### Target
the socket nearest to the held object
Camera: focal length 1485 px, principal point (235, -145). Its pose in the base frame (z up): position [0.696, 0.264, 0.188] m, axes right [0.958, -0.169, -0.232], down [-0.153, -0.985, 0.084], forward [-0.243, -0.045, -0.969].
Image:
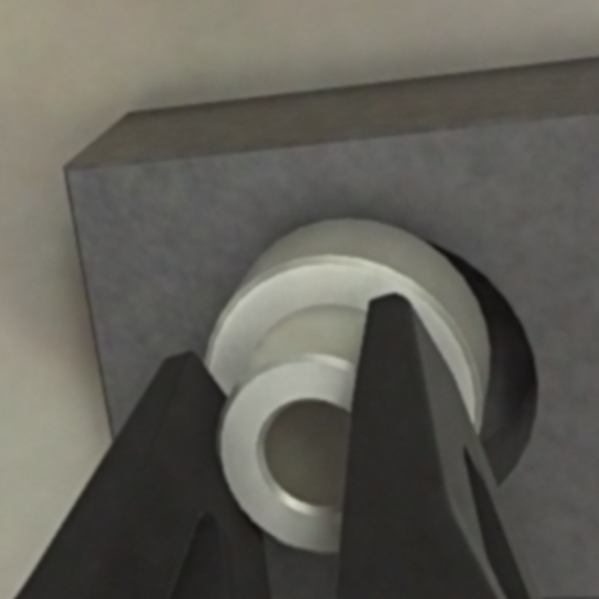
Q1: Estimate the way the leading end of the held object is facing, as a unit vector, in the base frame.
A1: [0.00, 0.00, -1.00]
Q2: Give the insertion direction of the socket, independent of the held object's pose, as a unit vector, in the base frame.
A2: [0.00, 0.00, -1.00]
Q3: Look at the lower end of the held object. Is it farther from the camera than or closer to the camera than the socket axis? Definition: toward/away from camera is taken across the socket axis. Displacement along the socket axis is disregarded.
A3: Closer
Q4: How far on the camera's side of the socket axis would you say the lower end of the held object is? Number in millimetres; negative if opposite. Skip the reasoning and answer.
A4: 3.2
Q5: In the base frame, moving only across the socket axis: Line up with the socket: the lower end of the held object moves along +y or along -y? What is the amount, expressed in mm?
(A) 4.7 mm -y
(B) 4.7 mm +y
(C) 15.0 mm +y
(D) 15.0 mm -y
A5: A
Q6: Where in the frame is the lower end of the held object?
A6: (357, 346)
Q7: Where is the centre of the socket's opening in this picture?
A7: (384, 378)
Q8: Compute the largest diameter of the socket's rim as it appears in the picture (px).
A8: 311
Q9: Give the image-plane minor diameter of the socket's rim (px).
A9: 279
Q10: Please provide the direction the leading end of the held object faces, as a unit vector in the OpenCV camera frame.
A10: [0.23, -0.08, 0.97]
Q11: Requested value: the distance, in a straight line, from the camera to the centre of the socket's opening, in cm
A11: 17.9 cm
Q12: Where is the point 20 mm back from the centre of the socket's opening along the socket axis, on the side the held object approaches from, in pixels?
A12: (357, 463)
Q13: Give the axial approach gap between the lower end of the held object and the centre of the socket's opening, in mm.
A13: 2.0
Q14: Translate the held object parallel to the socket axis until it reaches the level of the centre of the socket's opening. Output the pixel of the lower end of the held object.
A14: (360, 339)
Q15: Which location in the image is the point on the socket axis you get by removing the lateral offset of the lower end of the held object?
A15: (382, 386)
